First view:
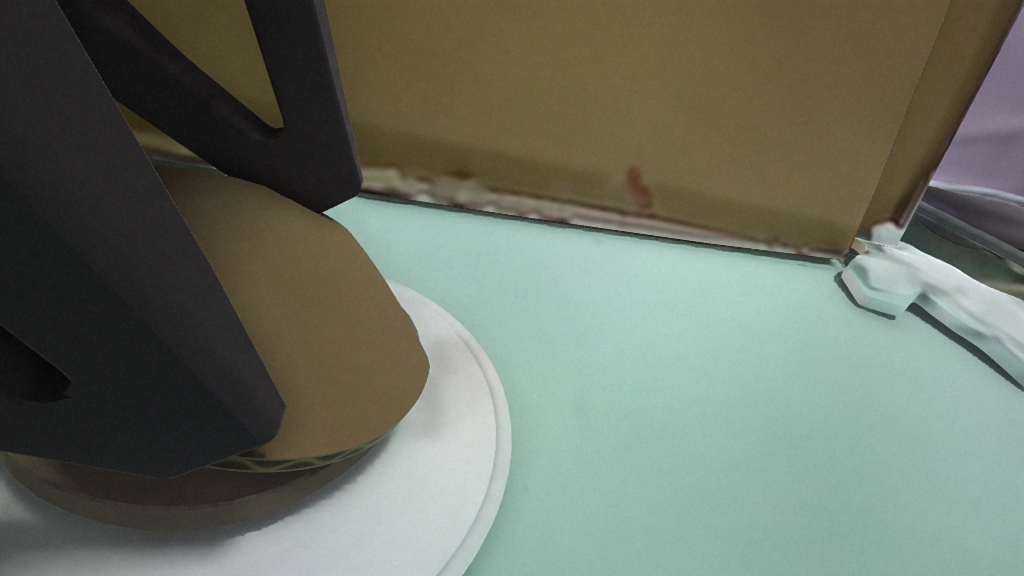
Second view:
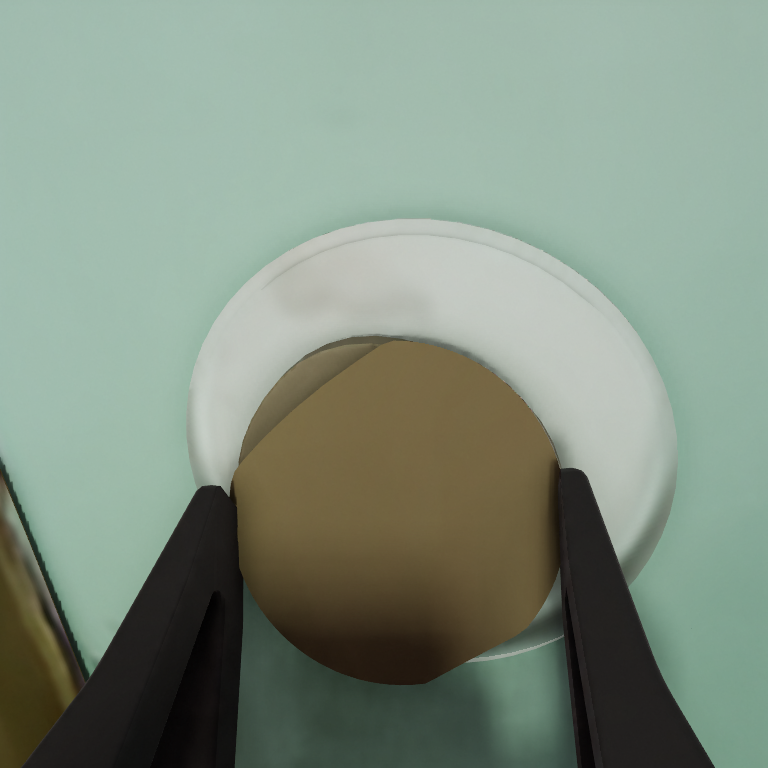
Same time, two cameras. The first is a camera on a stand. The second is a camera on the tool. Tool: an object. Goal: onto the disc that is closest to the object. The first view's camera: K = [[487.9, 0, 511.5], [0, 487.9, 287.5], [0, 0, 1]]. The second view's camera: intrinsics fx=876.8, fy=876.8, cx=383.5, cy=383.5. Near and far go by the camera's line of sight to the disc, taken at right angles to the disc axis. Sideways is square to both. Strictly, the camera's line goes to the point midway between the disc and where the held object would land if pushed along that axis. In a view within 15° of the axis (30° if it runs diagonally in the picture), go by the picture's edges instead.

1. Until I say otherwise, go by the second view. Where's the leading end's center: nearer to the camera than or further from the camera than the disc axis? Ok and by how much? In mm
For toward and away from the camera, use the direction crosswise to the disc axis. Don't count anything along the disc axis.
3.5 mm nearer
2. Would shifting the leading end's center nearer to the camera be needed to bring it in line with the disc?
no
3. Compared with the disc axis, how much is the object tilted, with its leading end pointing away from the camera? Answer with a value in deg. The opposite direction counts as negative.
19
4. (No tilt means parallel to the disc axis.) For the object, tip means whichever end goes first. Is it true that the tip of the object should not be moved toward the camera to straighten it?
No
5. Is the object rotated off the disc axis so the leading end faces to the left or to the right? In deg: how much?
8 deg right
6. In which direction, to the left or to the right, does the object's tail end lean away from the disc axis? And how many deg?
8 deg left
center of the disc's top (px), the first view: (243, 343)
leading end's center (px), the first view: (261, 302)
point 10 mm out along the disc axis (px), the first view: (241, 292)
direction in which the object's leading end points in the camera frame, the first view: [-0.59, 0.69, 0.42]
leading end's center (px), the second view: (394, 509)
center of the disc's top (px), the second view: (397, 498)
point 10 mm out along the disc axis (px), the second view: (387, 527)
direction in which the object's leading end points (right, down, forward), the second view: [0.20, 0.01, 0.98]
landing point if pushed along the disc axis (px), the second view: (404, 481)
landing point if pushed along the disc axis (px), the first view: (261, 353)
